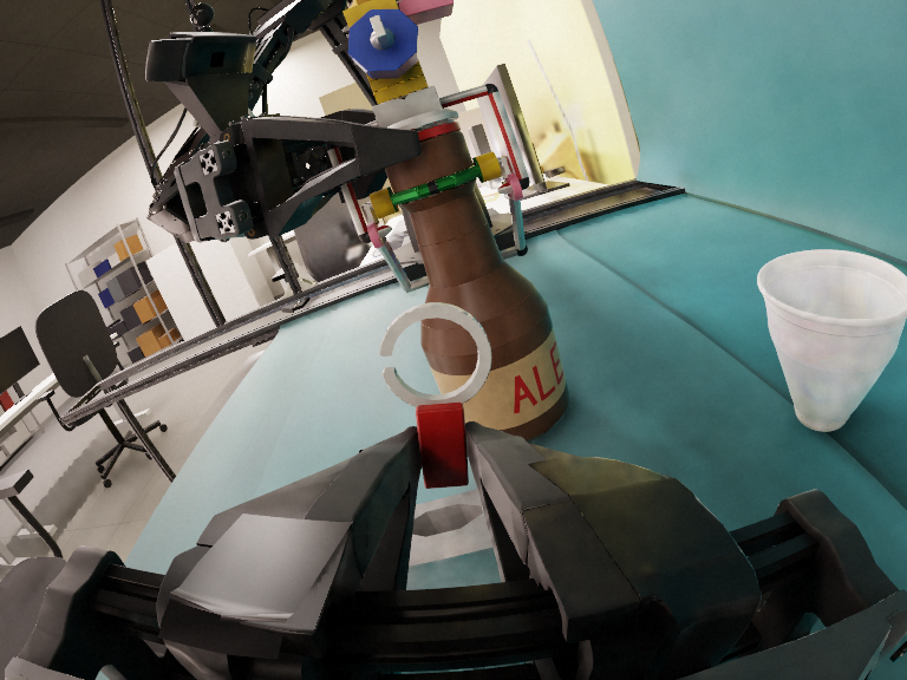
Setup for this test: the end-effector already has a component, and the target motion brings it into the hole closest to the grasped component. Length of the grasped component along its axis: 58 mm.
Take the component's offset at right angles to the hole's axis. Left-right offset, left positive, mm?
-7.5 mm

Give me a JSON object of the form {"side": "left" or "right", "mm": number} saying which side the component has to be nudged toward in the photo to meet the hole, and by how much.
{"side": "left", "mm": 7.5}

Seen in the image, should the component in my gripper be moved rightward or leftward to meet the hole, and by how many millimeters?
Leftward, 7.5 mm

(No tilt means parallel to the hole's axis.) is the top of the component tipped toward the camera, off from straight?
no

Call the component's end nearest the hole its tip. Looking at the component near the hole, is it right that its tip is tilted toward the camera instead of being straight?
Yes

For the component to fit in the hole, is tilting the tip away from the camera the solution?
Yes

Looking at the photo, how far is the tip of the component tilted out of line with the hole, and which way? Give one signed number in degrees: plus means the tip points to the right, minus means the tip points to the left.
-16.1°
